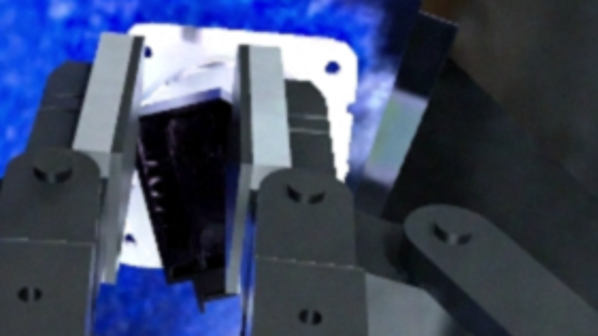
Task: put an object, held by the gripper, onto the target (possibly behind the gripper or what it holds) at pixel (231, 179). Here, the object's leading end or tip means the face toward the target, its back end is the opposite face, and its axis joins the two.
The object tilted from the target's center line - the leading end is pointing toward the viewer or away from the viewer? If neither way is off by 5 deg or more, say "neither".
neither

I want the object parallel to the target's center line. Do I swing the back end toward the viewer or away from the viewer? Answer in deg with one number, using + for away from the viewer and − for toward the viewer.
-1

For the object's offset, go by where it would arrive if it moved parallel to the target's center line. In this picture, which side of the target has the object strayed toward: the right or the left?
It has strayed toward the left.

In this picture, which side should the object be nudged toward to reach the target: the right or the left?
It should be nudged toward the right.
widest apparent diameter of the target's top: 234 px
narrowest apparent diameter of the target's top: 223 px
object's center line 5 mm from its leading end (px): (201,200)

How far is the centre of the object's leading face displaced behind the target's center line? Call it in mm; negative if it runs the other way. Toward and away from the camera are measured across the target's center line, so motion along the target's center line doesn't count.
-1.3
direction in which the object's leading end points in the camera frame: [0.00, -0.29, 0.96]
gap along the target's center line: 11.3 mm
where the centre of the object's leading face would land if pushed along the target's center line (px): (202,173)
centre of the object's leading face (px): (201,191)
